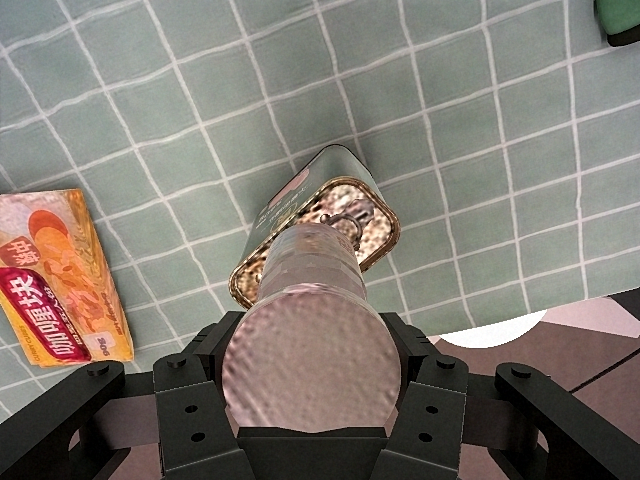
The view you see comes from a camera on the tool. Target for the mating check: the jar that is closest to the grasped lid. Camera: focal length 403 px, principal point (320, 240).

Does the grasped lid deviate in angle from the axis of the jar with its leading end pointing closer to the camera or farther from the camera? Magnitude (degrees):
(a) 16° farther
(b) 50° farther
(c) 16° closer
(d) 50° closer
a
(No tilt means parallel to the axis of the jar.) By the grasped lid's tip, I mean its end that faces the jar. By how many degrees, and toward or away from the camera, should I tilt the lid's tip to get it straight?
16 degrees, toward the camera.
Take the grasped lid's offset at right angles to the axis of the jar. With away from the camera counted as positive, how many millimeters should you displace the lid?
10 mm
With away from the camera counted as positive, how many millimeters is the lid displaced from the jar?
-10 mm
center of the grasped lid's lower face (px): (311, 363)
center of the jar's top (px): (311, 313)
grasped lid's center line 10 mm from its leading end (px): (311, 378)
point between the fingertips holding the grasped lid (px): (312, 337)
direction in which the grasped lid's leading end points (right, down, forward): [-0.02, -0.16, 0.99]
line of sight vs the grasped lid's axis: 26°
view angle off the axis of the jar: 36°
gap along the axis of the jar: 4.1 cm
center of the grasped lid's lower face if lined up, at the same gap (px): (312, 385)
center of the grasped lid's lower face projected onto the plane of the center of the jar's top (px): (311, 294)
